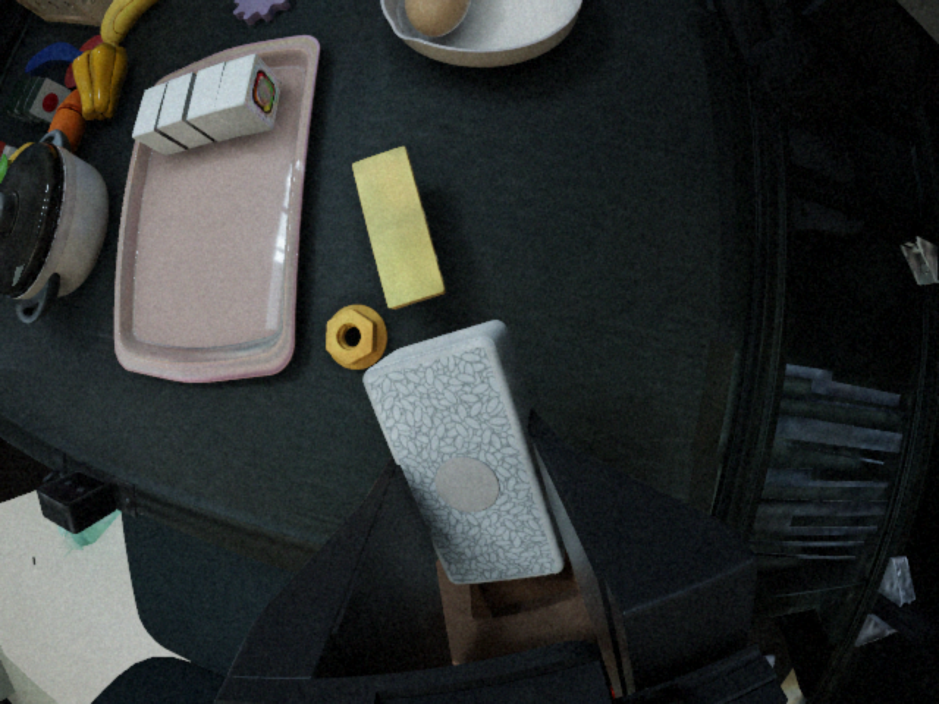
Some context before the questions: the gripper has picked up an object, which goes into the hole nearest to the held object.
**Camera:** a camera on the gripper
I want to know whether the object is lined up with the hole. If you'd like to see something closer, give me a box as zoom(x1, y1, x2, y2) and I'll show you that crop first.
zoom(220, 244, 680, 704)
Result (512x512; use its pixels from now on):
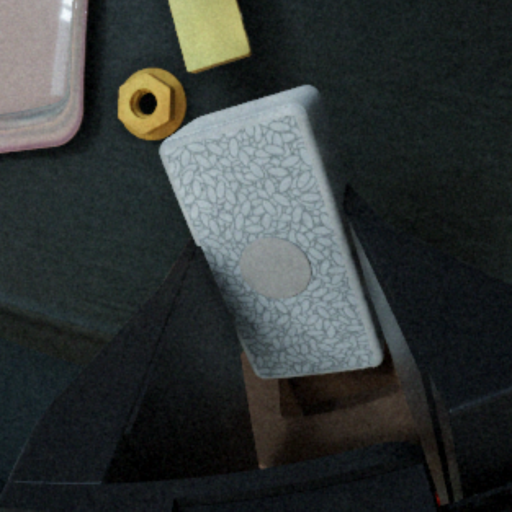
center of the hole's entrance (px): [336, 376]
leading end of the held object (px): [325, 349]
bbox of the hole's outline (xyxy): [277, 332, 403, 421]
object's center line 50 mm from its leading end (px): [266, 194]
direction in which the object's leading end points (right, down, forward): [0.32, 0.93, 0.18]
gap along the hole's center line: 16.9 mm
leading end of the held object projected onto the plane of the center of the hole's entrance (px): [338, 380]
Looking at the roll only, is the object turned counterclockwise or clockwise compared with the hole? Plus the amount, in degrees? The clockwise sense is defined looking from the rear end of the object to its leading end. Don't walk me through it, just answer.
clockwise, 12°
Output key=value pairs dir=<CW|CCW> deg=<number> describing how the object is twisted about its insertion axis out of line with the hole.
dir=CW deg=12
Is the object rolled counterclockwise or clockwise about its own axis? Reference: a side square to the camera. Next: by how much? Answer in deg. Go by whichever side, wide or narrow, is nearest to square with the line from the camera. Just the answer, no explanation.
clockwise, 21°
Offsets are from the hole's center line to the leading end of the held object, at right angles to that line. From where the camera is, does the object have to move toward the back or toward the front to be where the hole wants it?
back
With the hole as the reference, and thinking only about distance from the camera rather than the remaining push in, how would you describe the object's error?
Closer to the camera than the target
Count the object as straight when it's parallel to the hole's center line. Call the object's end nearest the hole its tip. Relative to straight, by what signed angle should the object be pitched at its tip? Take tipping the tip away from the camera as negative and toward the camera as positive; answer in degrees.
-14°
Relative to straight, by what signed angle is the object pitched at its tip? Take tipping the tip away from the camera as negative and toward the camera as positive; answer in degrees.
+14°
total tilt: 14°
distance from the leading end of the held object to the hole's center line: 1.7 mm
